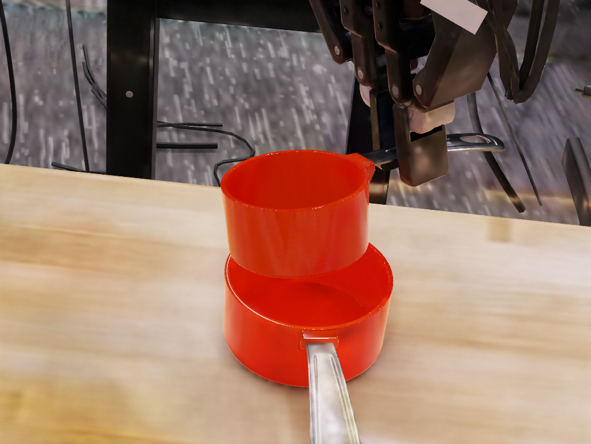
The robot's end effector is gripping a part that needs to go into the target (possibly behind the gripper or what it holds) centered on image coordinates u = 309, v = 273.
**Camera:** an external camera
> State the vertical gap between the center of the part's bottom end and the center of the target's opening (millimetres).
11.0 mm

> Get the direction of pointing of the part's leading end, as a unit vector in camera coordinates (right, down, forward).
[0.06, 0.90, 0.44]

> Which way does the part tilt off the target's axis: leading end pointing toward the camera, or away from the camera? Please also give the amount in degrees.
Toward, 11°

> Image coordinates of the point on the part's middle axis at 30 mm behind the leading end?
(294, 183)

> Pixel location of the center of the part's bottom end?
(299, 247)

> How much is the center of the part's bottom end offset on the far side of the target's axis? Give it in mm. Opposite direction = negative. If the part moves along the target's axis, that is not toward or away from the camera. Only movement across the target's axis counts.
3.4

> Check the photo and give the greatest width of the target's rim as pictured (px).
159 px

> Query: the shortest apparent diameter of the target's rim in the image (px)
100 px

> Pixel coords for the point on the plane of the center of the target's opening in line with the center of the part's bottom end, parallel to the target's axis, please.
(297, 267)

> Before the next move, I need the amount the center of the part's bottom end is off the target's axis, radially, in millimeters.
6.4 mm
